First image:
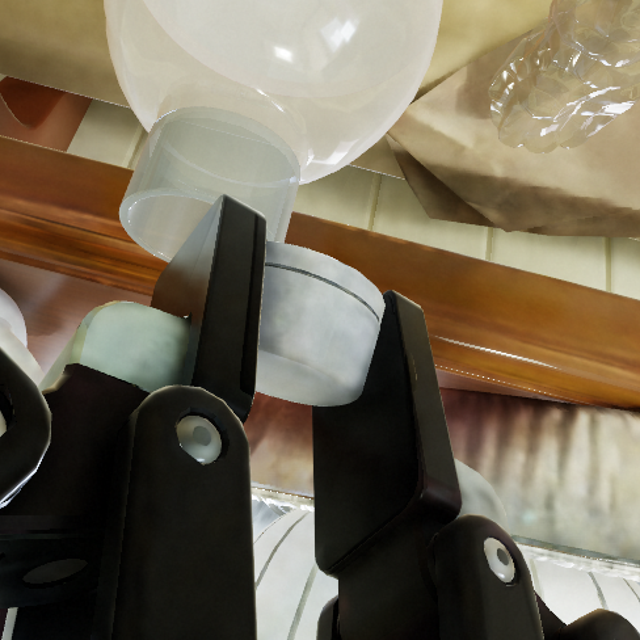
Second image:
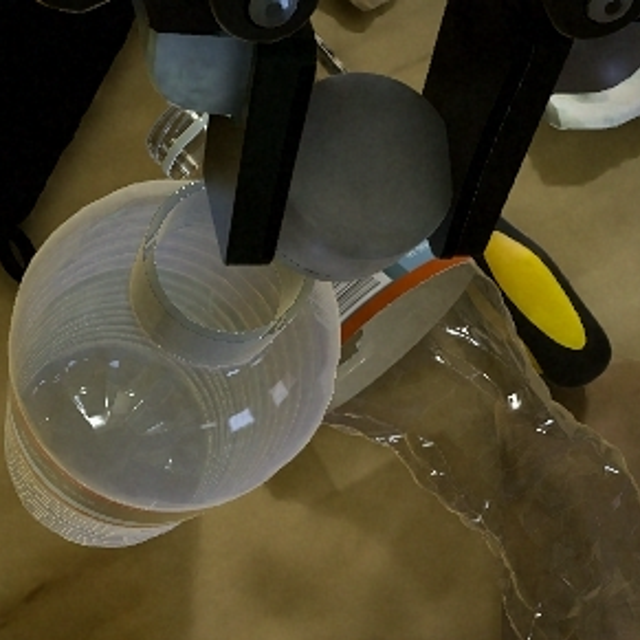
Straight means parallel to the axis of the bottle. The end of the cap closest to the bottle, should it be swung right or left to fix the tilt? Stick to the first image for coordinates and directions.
It should be swung left.

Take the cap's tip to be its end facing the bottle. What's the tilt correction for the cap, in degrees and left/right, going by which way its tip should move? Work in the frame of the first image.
4° left

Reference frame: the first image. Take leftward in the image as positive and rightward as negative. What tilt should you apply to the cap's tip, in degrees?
4°

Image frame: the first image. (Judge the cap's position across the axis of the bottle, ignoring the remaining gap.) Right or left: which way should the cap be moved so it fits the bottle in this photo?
left

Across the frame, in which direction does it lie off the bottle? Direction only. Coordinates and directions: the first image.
right

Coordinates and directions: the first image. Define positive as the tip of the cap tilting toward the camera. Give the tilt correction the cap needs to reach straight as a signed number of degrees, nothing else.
-4

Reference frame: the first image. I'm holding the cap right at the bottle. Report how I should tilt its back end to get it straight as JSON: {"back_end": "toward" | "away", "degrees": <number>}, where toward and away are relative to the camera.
{"back_end": "toward", "degrees": 4}

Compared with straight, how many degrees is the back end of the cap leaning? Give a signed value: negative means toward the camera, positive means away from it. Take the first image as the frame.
+4°
